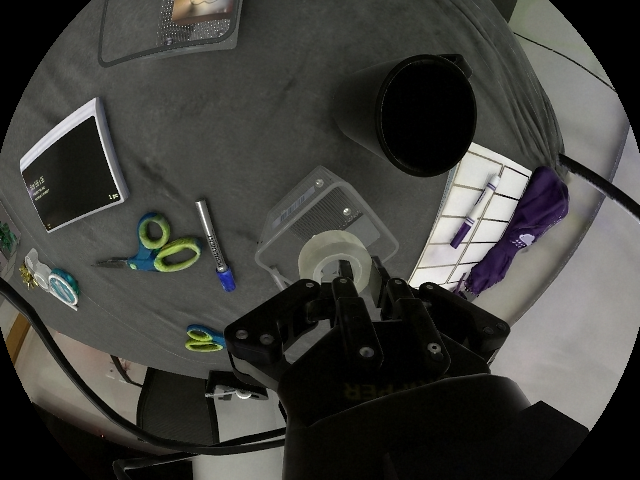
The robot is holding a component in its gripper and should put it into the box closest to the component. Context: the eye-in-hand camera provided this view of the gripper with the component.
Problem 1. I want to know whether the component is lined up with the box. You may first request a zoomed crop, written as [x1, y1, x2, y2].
[180, 80, 420, 320]
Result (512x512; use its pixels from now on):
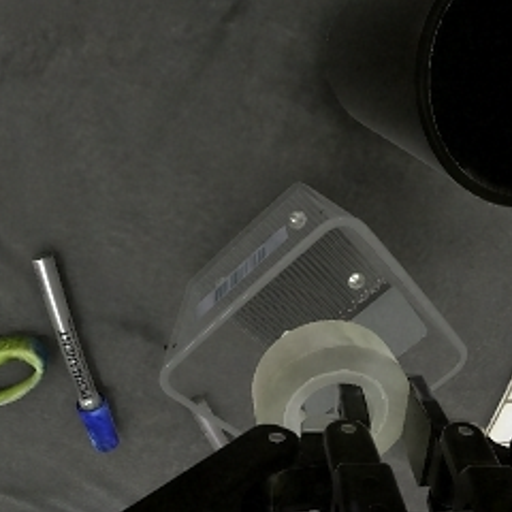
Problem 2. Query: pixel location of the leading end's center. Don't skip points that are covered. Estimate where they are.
(328, 385)
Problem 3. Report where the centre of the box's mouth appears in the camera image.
(325, 371)
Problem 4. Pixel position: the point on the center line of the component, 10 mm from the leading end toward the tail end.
(334, 400)
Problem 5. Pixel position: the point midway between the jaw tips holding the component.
(378, 400)
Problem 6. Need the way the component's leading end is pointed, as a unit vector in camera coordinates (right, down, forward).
[-0.14, -0.45, 0.88]
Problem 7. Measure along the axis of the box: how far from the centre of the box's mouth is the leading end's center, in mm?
19.7 mm
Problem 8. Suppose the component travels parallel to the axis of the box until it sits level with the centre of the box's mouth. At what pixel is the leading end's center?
(316, 352)
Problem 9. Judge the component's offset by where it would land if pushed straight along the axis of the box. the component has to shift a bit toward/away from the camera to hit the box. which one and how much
away, 11.0 mm
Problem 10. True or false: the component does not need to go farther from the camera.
False
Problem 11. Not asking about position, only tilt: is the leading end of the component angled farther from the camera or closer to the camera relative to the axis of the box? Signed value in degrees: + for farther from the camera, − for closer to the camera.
10
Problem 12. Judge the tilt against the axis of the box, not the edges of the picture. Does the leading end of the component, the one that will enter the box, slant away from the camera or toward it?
away
